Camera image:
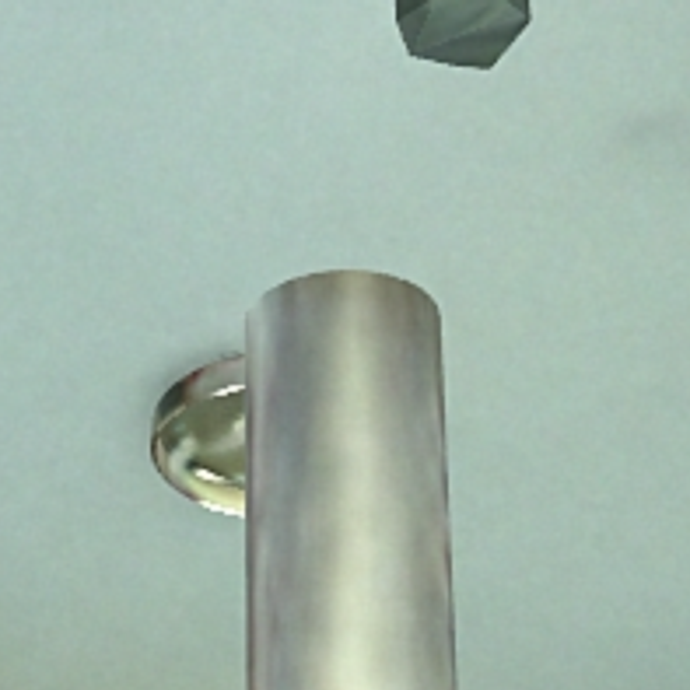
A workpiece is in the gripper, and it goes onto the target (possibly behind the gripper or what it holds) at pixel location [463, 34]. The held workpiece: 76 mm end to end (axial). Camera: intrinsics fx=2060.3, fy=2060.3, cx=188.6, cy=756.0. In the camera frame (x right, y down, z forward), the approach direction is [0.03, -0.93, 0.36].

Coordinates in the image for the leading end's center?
(342, 325)
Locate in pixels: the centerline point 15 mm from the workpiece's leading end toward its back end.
(347, 540)
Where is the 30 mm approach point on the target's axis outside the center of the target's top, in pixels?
(471, 429)
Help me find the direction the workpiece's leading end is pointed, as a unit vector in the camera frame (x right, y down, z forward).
[0.00, -0.94, 0.34]
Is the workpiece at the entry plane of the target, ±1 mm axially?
no
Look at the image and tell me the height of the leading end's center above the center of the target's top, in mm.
22.3
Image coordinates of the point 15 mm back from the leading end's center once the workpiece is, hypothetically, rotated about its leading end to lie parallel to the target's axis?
(341, 538)
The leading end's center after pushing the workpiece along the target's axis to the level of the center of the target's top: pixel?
(343, 38)
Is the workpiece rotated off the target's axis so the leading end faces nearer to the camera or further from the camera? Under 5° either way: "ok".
ok
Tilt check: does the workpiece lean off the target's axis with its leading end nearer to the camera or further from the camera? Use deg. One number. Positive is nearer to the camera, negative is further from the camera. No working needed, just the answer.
1
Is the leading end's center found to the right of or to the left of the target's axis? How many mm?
7.9 mm left
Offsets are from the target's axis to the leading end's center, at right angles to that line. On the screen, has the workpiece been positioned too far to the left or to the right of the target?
It has been positioned too far to the left.
